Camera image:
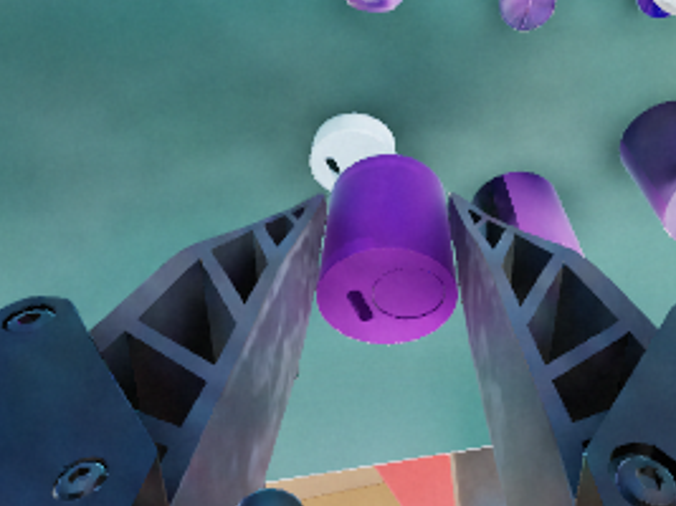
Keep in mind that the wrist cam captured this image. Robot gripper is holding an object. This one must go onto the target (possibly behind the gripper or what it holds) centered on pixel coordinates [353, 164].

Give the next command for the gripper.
Shift the object 0.0089 m to the left and 0.0026 m away from the viewer. Then guide it straight on.
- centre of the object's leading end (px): (388, 200)
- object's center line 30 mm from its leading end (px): (387, 299)
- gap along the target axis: 0.0181 m
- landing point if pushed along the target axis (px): (387, 157)
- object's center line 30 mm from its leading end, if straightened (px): (390, 299)
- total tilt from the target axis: 1.0°
